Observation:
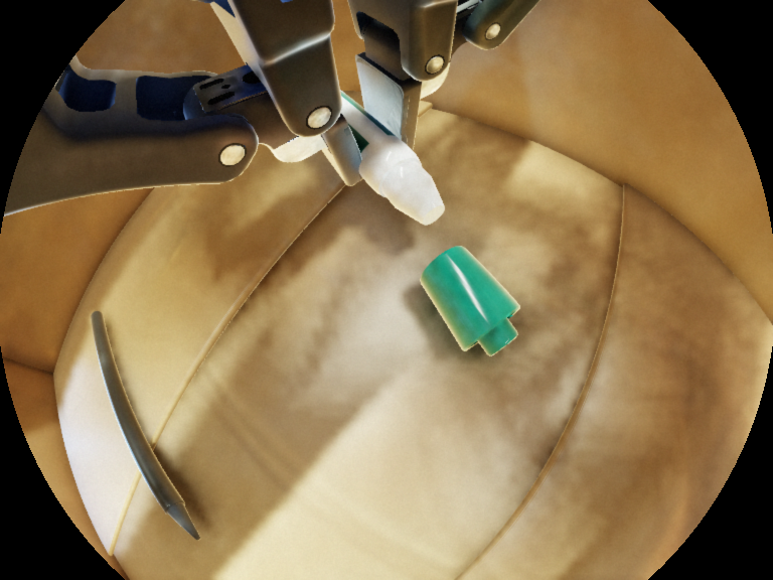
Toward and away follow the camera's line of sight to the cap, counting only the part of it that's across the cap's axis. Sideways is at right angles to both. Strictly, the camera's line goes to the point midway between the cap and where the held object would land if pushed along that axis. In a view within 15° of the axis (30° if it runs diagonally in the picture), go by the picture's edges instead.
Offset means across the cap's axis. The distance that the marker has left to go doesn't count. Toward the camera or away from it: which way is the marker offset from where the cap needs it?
Toward

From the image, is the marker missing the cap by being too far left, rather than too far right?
No

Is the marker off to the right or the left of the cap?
It's off to the right.

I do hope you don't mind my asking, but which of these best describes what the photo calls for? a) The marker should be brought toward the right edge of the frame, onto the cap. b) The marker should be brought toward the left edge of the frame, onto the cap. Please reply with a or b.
b

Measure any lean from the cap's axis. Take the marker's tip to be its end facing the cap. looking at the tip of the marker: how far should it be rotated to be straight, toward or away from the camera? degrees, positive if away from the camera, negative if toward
-6°

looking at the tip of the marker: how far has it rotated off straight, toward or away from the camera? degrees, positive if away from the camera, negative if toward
+6°

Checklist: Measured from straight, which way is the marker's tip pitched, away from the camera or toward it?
The tip is pitched 6° away from the camera.
